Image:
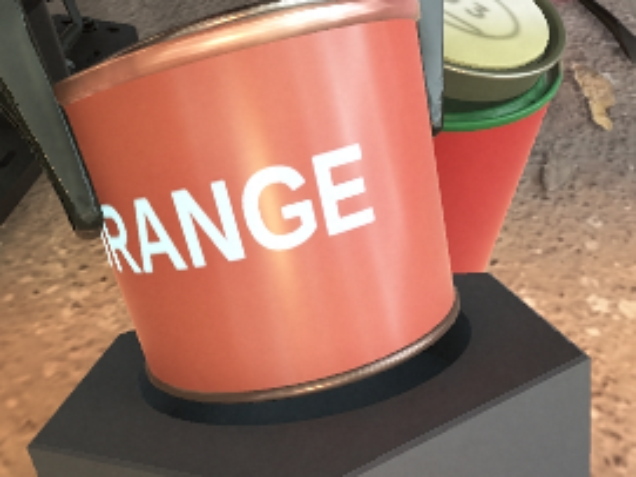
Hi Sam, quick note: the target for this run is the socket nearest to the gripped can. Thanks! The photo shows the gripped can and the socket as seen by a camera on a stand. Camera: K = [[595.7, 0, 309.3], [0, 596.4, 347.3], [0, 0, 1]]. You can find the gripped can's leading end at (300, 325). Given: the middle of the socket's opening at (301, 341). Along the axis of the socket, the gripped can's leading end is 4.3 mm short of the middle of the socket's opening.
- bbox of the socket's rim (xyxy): [136, 289, 471, 426]
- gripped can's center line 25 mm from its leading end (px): (277, 230)
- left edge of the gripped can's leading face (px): (147, 362)
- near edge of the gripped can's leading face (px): (313, 395)
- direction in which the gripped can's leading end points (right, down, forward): [0.22, 0.90, 0.38]
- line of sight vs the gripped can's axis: 70°
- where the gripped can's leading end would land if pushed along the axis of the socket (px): (303, 341)
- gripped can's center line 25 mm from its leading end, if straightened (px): (282, 229)
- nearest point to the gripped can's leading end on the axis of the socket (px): (298, 326)
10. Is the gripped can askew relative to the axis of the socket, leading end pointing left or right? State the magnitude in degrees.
3° right
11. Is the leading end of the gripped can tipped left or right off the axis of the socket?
right
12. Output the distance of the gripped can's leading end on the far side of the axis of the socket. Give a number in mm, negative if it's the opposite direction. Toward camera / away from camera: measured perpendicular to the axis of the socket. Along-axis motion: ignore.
0.1
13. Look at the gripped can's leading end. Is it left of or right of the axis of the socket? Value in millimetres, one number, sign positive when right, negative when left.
0.5
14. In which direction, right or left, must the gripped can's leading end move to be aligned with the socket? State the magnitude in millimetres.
0.5 mm left
